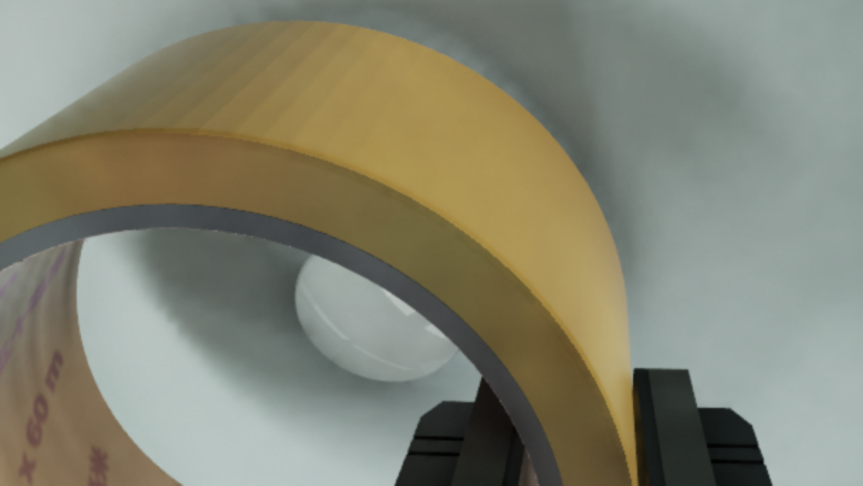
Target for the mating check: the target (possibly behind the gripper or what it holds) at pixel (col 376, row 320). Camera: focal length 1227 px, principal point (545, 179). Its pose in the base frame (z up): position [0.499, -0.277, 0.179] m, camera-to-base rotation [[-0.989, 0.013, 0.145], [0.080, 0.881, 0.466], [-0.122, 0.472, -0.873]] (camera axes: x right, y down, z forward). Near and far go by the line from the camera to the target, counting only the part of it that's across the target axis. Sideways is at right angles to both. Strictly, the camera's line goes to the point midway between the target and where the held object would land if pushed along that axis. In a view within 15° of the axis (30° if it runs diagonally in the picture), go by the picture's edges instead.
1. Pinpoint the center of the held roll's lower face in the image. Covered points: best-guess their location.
(318, 325)
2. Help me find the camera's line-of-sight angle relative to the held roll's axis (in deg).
28°
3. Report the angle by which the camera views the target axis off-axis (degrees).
38°
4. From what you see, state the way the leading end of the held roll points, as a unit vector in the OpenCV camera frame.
[0.04, -0.32, 0.95]
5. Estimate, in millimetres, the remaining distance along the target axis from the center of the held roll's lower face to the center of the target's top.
10.7 mm
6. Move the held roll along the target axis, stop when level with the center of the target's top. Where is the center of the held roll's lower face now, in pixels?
(336, 286)
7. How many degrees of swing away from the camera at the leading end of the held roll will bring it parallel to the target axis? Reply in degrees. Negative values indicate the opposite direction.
-11
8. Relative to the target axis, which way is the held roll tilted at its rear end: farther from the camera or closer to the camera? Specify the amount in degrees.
closer, 11°
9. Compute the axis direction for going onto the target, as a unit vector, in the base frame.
[0.00, 0.00, -1.00]
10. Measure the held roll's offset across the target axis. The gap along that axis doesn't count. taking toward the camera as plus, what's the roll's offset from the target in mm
+2.9 mm
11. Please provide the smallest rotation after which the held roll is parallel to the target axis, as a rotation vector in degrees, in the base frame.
[-9, 5, 0]
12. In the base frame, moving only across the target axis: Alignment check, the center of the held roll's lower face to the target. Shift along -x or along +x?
-x
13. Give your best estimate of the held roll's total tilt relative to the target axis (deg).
11°
